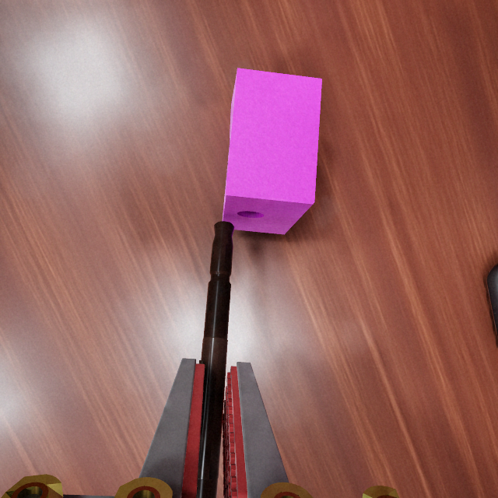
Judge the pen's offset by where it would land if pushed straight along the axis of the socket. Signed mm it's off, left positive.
9.7 mm
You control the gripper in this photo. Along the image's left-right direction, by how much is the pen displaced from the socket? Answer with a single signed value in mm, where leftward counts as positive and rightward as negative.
+9.7 mm
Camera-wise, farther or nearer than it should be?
Farther
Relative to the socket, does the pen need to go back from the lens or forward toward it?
Forward toward the lens, 6.5 mm.
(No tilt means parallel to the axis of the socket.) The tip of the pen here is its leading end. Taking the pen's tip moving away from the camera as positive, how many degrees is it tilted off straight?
11°
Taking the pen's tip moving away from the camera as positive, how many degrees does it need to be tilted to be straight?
-11°
